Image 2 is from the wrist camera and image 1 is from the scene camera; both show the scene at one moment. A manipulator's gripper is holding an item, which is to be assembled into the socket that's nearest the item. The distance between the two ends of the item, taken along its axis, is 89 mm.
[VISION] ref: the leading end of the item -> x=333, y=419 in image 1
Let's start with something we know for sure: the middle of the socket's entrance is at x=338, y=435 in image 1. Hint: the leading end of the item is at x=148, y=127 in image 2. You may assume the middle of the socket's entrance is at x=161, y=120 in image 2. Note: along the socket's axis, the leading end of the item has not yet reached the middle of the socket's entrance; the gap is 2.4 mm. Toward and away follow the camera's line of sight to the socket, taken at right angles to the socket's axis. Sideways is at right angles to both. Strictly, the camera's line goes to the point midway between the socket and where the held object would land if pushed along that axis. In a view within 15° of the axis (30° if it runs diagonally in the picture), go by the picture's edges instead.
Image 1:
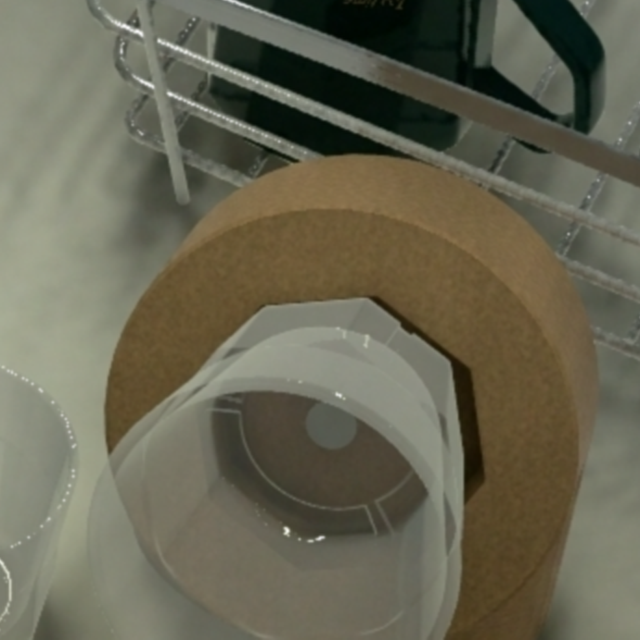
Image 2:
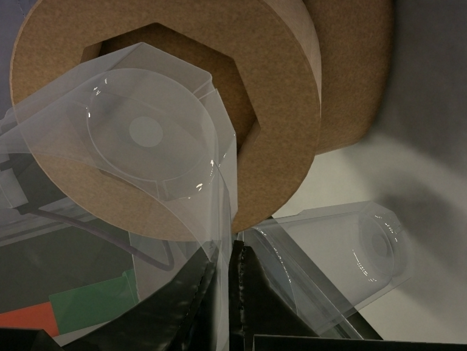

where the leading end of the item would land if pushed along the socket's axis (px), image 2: x=150, y=124
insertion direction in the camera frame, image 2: [0.13, -0.55, 0.83]
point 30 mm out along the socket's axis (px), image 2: x=140, y=162
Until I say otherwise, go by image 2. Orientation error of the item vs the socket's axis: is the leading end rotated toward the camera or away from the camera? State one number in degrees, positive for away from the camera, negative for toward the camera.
1
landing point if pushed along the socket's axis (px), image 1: x=335, y=416
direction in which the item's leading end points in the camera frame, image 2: [0.11, -0.53, 0.84]
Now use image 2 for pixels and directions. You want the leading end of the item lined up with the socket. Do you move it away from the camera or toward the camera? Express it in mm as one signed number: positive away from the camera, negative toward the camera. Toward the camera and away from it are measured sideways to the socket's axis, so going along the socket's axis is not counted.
-4
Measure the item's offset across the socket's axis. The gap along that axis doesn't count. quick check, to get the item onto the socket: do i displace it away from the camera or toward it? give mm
toward the camera, 4 mm
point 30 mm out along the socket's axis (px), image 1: x=317, y=476
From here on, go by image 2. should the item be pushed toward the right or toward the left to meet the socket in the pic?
toward the right
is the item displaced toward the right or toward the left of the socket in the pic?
toward the left
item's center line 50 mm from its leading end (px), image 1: x=299, y=494
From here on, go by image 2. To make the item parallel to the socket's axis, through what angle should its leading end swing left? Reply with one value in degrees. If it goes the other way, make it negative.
-1
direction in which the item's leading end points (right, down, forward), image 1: [0.18, -0.29, 0.94]
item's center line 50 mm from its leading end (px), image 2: x=108, y=203
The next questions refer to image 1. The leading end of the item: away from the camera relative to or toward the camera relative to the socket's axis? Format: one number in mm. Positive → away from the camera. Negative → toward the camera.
-4
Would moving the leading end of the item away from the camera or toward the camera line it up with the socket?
away
